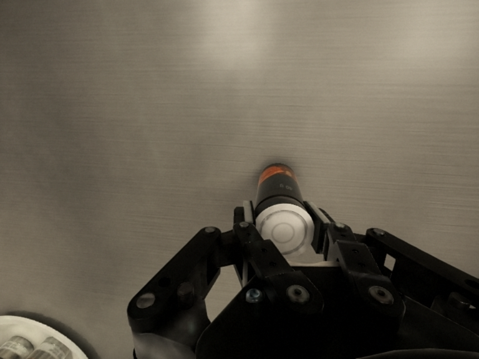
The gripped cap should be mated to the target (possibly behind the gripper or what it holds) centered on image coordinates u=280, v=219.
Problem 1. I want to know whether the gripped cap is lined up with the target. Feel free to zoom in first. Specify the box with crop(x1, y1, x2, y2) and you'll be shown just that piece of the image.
crop(230, 170, 330, 270)
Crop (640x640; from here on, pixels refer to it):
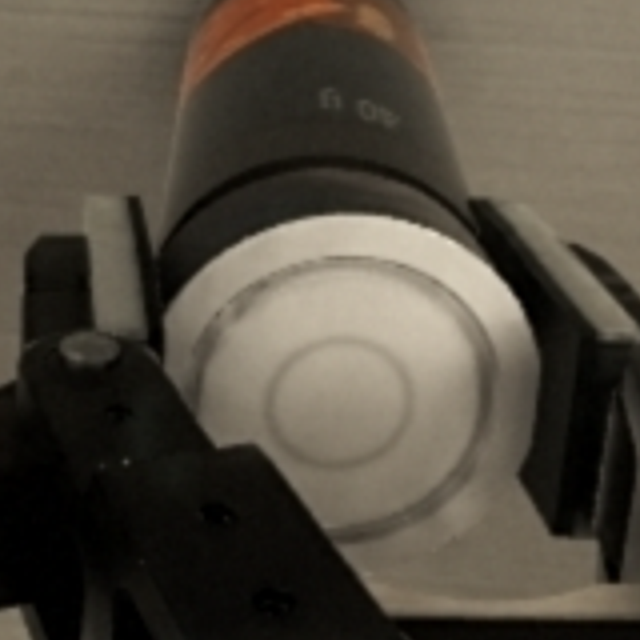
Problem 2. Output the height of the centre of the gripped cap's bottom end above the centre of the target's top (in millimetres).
9.8 mm
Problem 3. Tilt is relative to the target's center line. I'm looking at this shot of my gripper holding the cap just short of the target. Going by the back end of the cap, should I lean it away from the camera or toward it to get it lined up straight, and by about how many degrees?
Away from the camera, 3°
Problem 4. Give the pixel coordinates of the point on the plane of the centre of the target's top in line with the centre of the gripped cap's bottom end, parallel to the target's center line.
(313, 299)
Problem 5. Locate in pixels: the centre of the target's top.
(321, 316)
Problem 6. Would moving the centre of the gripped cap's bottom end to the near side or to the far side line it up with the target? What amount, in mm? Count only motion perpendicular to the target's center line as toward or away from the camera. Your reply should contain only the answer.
Far side, 2.2 mm
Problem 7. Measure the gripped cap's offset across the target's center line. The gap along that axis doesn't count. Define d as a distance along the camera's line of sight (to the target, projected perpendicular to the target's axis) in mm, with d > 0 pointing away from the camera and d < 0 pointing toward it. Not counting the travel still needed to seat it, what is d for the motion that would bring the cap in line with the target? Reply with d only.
2.2
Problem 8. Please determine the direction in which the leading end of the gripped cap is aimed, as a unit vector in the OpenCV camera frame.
[-0.01, -0.28, 0.96]
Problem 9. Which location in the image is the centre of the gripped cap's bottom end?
(316, 344)
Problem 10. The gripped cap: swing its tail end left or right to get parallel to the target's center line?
Left
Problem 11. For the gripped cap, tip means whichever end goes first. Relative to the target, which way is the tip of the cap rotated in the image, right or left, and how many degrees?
Left, 9 degrees
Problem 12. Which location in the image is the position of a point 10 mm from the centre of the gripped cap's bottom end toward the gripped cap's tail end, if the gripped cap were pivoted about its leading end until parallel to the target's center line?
(319, 395)
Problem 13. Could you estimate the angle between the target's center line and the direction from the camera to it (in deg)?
30 degrees
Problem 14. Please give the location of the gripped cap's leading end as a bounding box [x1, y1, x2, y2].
[130, 169, 502, 506]
